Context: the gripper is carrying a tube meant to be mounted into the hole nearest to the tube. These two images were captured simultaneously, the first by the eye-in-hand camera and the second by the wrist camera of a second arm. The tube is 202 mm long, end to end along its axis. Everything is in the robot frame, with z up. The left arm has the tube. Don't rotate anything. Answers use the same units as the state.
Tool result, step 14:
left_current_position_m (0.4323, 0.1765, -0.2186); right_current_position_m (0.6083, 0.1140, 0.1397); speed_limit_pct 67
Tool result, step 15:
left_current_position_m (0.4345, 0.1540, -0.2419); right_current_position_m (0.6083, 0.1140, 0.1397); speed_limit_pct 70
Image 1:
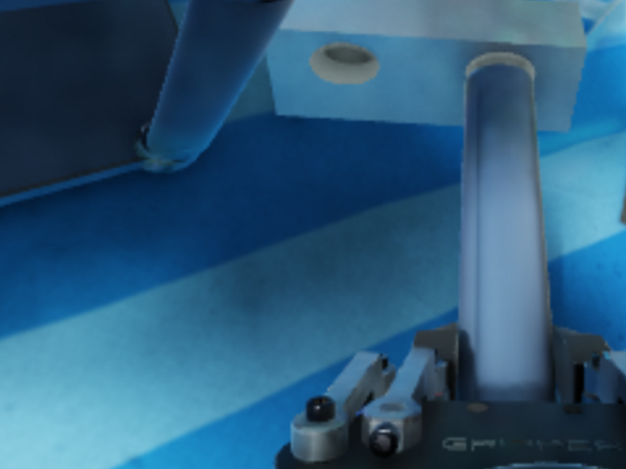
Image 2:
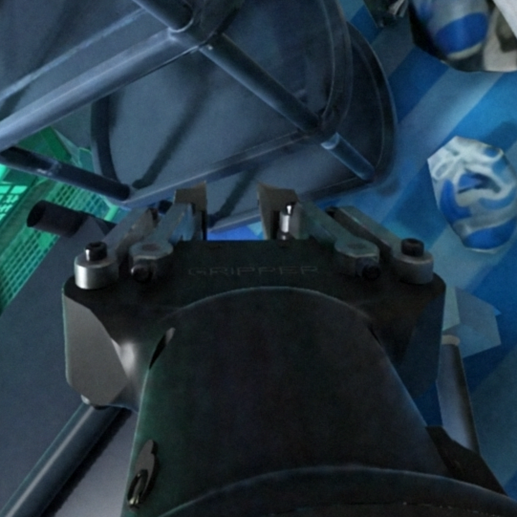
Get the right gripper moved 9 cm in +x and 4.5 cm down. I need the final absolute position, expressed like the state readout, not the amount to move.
(0.6983, 0.1140, 0.0947)

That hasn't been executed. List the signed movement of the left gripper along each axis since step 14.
(0.0022, -0.0225, -0.0233)

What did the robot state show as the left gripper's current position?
(0.4345, 0.1540, -0.2419)
